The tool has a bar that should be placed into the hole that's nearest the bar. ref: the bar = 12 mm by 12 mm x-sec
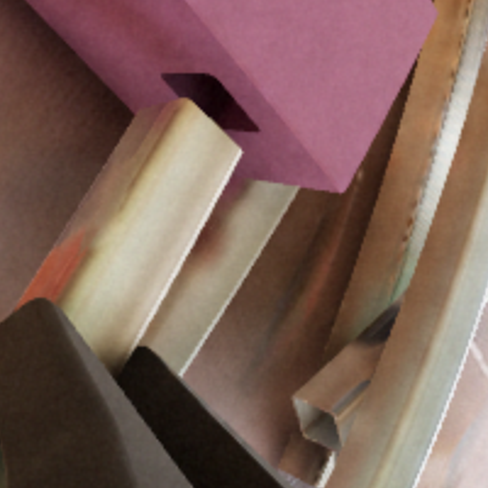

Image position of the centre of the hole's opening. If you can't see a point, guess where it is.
(209, 102)

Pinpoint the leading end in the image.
(189, 131)

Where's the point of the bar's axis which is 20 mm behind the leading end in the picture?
(119, 250)

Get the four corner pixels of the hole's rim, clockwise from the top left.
(157, 73), (212, 73), (263, 133), (206, 128)

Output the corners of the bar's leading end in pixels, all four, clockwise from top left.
(136, 109), (187, 96), (245, 153), (191, 161)

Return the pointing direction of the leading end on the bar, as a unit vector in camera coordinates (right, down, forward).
[0.49, -0.76, 0.43]

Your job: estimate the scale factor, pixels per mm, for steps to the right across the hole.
6.9

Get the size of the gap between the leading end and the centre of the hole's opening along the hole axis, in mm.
6.4

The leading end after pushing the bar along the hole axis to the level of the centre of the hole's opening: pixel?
(213, 96)

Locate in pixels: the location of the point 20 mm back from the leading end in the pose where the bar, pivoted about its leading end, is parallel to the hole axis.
(108, 248)

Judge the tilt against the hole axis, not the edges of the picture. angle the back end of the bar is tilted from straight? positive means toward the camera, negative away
+7°

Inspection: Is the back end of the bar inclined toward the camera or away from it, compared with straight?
The back end is inclined 7° toward the camera.

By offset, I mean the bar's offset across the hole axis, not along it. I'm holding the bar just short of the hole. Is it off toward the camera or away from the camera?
It's off toward the camera.

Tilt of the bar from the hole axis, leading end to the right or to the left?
Left

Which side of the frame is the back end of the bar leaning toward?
Right

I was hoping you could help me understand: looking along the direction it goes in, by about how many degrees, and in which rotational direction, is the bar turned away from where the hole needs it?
7° counterclockwise
